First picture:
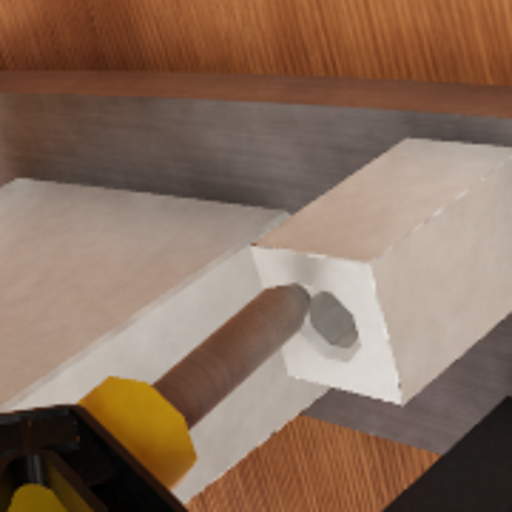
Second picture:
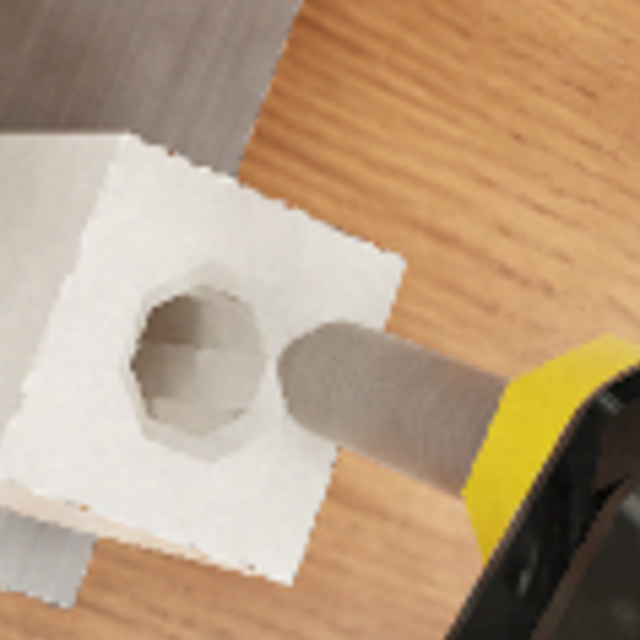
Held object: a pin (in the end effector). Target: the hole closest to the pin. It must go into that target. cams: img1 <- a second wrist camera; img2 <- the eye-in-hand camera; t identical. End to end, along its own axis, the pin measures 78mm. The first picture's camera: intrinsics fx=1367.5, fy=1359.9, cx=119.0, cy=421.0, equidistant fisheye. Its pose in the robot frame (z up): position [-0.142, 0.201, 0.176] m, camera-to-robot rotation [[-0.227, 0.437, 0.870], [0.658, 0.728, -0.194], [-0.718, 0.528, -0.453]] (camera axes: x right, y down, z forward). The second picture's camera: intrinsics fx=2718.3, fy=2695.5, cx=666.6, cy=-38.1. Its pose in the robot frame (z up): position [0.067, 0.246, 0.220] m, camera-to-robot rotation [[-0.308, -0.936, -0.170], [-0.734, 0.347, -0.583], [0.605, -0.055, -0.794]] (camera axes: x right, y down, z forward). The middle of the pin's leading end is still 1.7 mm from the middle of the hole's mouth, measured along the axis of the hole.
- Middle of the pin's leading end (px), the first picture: (299, 294)
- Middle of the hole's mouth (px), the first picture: (325, 324)
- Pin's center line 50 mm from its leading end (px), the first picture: (78, 488)
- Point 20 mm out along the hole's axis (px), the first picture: (235, 393)
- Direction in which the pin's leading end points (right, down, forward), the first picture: [0.63, -0.55, 0.55]
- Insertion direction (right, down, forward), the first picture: [0.72, -0.53, 0.45]
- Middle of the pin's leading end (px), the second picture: (302, 364)
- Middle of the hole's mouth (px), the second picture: (211, 361)
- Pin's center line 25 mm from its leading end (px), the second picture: (490, 441)
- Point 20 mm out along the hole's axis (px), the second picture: (364, 382)
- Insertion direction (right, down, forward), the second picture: [-0.61, 0.05, 0.79]
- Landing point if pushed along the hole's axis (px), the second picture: (289, 363)
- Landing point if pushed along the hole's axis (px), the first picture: (307, 289)
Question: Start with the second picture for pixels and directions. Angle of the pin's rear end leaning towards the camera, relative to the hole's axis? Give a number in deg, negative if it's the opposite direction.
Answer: 1
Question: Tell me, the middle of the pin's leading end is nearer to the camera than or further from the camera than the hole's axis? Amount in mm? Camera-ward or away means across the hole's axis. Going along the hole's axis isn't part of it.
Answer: Further, 6.0 mm
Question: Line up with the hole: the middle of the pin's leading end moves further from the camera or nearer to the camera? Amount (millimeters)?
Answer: Nearer, 6.0 mm
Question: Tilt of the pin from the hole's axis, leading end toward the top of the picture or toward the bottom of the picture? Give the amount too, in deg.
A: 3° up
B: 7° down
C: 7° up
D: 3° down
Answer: C
